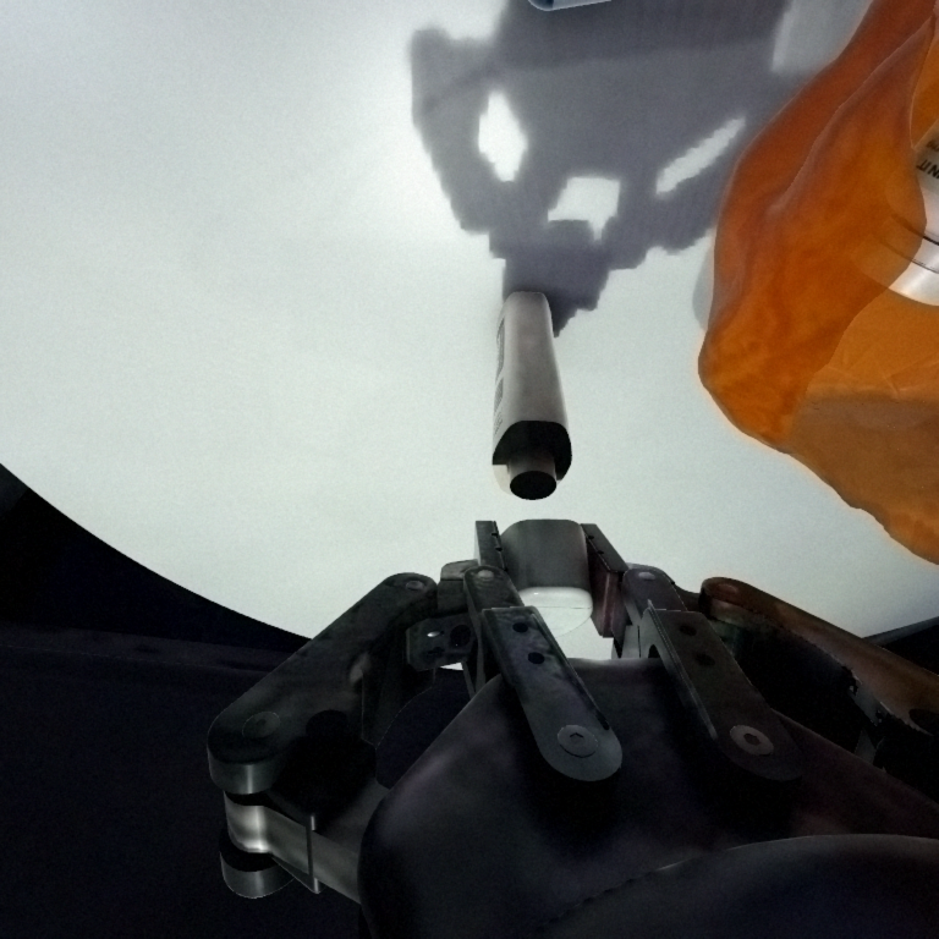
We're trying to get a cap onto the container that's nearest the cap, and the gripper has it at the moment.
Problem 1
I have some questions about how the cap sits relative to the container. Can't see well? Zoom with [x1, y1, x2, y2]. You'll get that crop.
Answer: [340, 390, 620, 670]
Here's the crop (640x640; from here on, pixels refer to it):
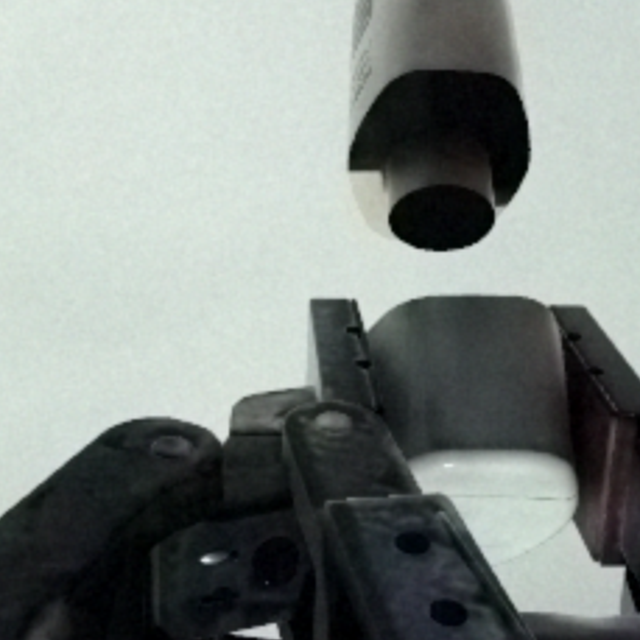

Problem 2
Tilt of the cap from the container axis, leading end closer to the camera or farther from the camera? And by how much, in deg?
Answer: Closer, 5.8°

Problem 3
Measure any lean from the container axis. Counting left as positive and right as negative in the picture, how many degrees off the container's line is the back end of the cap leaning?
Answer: -2.1°

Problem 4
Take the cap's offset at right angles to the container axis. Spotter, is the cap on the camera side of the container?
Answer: Yes

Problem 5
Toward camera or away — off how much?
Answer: 2.6 mm toward the camera.
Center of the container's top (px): (441, 220)
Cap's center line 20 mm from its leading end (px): (465, 501)
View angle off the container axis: 51.4°
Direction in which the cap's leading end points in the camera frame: [-0.01, -0.82, 0.58]
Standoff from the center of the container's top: 30.6 mm
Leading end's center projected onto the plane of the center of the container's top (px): (440, 210)
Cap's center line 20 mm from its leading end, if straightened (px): (459, 496)
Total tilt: 6.2°
